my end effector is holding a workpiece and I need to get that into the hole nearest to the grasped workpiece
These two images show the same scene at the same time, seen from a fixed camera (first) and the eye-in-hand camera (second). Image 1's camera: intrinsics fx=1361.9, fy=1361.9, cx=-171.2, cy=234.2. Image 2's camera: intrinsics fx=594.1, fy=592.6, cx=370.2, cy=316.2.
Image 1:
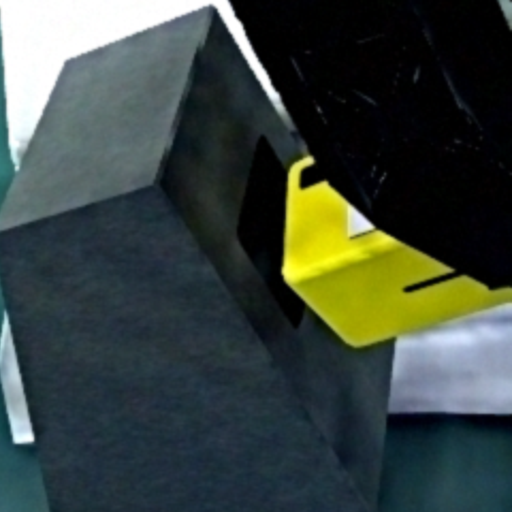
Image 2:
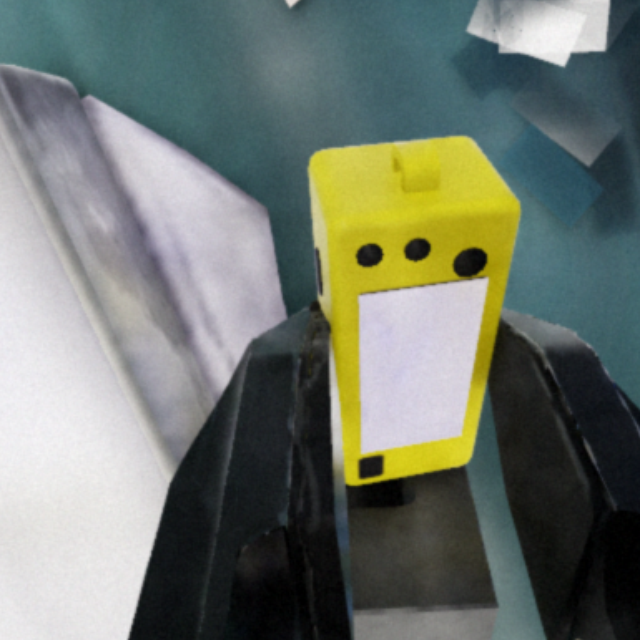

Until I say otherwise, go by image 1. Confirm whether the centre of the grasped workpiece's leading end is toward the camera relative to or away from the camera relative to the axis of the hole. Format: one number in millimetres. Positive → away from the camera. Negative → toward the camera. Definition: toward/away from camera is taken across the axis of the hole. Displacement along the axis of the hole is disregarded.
-9.4

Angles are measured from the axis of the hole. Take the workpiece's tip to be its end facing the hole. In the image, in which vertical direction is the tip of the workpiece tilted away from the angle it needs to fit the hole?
Down

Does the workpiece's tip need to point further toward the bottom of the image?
No

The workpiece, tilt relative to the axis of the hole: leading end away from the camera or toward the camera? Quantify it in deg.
4° away

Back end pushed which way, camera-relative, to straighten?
Away from the camera.

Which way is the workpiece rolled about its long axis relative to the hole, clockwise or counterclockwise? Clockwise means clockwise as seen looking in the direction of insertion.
Counterclockwise

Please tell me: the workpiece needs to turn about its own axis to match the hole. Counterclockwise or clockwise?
Clockwise
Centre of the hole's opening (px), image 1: (279, 230)
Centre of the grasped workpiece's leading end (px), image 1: (316, 256)
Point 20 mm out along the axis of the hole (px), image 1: (396, 199)
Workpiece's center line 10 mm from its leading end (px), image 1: (374, 236)
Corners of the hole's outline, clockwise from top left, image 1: (260, 129), (319, 226), (299, 336), (234, 234)
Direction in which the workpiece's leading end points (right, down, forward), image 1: [-0.67, 0.33, 0.67]
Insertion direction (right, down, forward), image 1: [-0.74, 0.25, 0.63]
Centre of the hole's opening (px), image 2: (344, 462)
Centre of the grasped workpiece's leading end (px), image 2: (396, 437)
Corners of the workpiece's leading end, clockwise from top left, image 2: (327, 409), (441, 390), (471, 467), (344, 491)
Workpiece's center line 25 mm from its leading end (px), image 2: (400, 353)
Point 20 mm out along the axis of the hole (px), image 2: (341, 394)
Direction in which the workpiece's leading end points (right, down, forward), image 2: [0.00, 0.73, 0.68]
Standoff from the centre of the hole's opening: 8.4 mm
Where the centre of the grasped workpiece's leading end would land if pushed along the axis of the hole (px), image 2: (395, 464)
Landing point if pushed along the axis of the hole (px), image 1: (267, 268)
